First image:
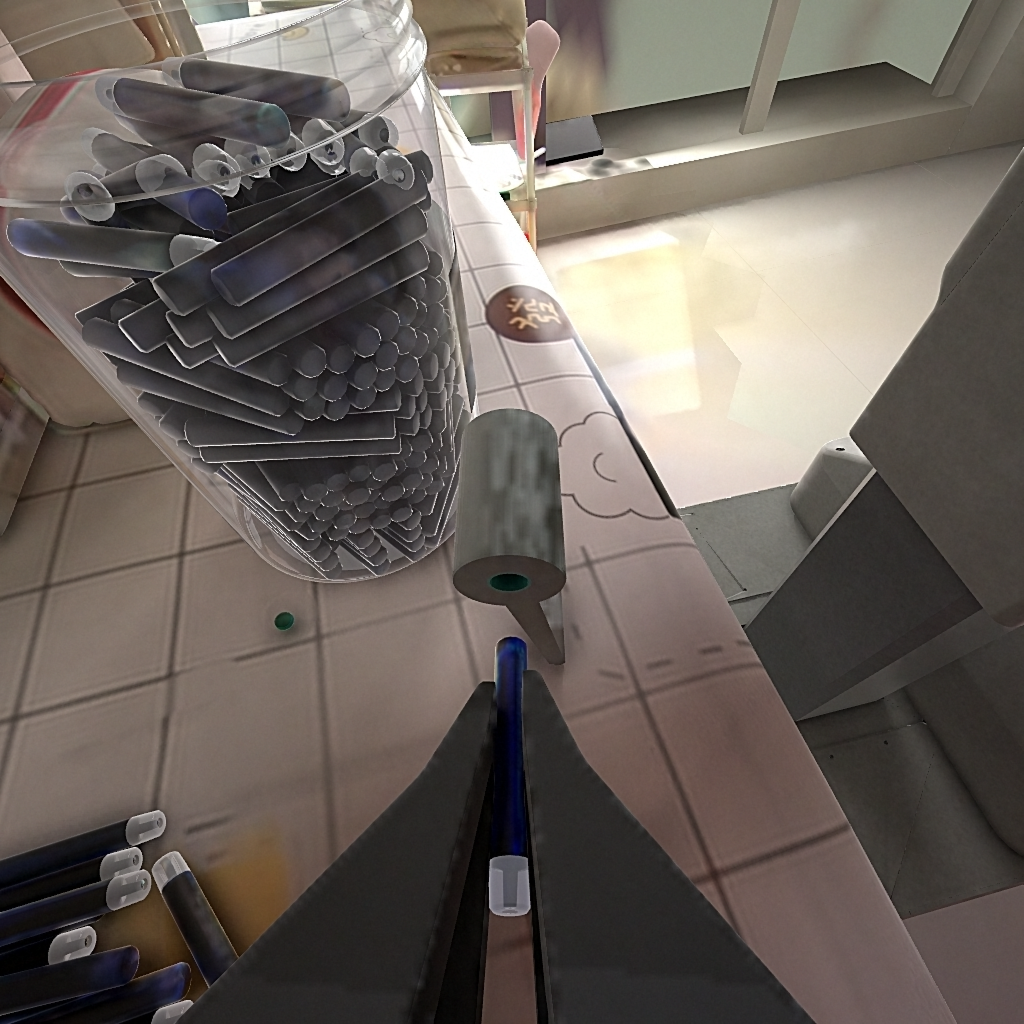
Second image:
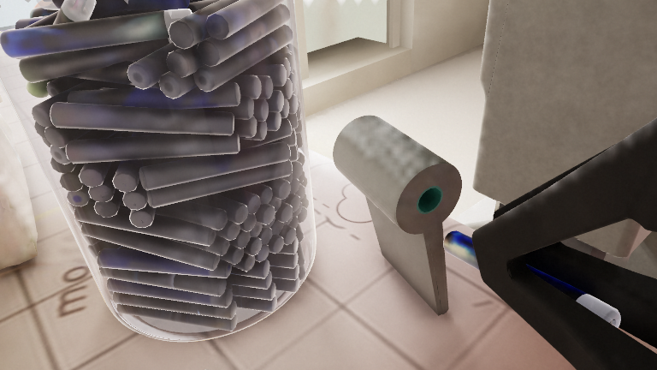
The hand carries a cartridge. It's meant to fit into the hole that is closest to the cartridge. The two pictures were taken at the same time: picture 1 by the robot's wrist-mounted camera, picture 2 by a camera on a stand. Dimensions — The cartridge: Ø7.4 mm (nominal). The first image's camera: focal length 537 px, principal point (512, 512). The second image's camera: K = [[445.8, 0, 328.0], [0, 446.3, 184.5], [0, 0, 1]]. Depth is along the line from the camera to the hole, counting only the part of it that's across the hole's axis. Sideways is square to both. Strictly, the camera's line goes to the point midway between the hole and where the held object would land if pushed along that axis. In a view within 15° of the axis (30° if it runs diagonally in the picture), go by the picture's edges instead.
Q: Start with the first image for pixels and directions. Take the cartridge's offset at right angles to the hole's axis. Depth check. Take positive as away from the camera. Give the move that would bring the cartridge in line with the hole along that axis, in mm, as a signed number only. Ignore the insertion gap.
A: -8.6
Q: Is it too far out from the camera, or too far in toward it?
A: Too far out from the camera, 8.6 mm.
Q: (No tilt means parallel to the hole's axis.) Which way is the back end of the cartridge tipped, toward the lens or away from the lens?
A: Toward the lens
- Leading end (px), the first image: (511, 644)
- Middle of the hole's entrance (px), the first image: (509, 582)
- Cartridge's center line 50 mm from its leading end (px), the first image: (510, 904)
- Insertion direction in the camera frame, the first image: [0.00, -0.83, 0.56]
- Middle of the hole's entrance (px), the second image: (429, 200)
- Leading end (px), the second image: (451, 241)
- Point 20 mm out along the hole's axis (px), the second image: (473, 234)
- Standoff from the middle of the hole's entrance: 11.7 mm
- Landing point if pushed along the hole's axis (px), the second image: (428, 221)
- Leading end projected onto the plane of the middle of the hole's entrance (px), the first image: (511, 598)
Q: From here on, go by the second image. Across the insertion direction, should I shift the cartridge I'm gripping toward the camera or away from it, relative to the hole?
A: I should shift it toward the camera.
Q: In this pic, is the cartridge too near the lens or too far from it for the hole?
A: Too far
